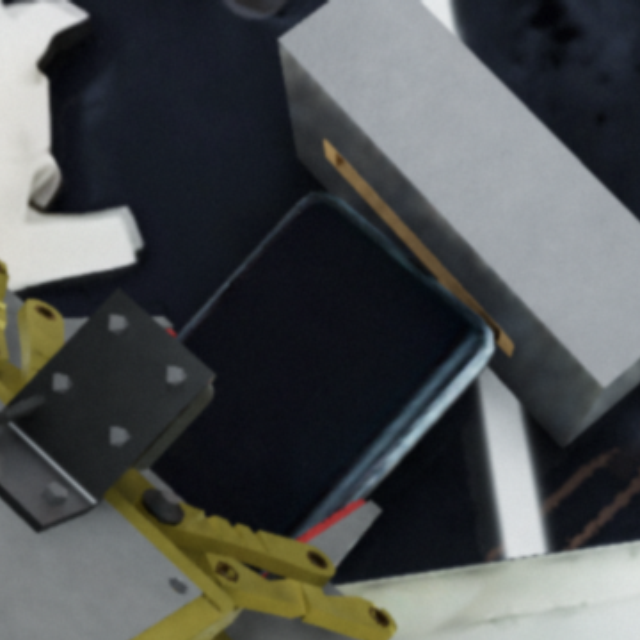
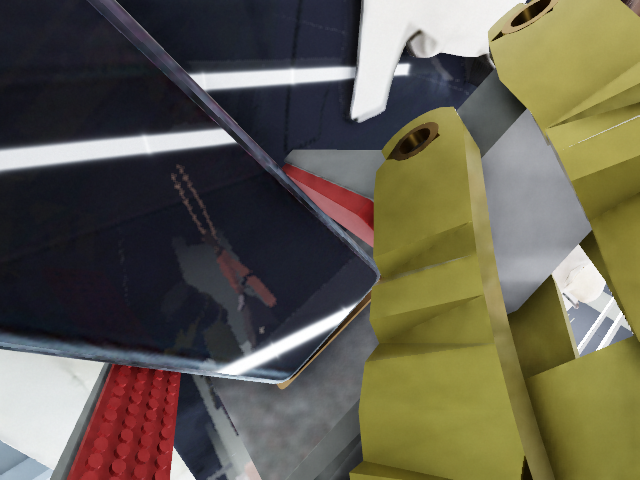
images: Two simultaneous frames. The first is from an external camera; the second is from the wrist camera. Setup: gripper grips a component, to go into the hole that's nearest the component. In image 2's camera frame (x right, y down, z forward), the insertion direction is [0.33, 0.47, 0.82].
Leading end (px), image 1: [411, 261]
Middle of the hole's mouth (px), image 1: [415, 245]
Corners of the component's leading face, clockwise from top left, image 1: [327, 186], [497, 327], [495, 336], [330, 198]
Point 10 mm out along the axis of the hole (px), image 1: [391, 265]
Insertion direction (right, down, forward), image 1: [0.77, -0.62, 0.16]
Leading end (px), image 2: [329, 322]
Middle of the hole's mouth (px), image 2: [335, 319]
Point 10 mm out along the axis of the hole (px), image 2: [329, 314]
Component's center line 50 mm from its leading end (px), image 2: [271, 296]
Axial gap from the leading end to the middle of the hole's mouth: 4.6 mm
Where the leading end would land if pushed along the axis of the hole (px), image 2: [332, 324]
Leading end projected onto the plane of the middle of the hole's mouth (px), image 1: [422, 251]

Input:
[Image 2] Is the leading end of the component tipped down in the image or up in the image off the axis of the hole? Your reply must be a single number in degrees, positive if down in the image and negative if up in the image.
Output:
-1

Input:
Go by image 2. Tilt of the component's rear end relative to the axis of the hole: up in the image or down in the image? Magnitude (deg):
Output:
Down, 1 degree

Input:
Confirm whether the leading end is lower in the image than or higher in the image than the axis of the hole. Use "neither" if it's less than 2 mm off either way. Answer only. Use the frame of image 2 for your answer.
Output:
Lower

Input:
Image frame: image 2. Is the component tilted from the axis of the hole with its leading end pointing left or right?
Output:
Right

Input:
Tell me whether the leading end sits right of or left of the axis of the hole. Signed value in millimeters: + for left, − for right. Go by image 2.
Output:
1.7

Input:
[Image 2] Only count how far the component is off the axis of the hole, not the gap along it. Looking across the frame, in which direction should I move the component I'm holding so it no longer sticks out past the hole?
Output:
To the right.

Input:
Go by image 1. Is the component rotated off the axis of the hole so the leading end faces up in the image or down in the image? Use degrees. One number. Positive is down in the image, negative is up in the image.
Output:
-9

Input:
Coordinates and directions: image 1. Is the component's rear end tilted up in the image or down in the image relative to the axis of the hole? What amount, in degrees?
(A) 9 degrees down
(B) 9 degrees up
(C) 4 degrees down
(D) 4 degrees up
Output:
A

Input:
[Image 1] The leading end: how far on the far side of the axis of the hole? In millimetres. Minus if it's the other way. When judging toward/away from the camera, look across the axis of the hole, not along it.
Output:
-2.0

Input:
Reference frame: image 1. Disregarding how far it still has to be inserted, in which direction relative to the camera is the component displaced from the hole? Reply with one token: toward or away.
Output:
toward
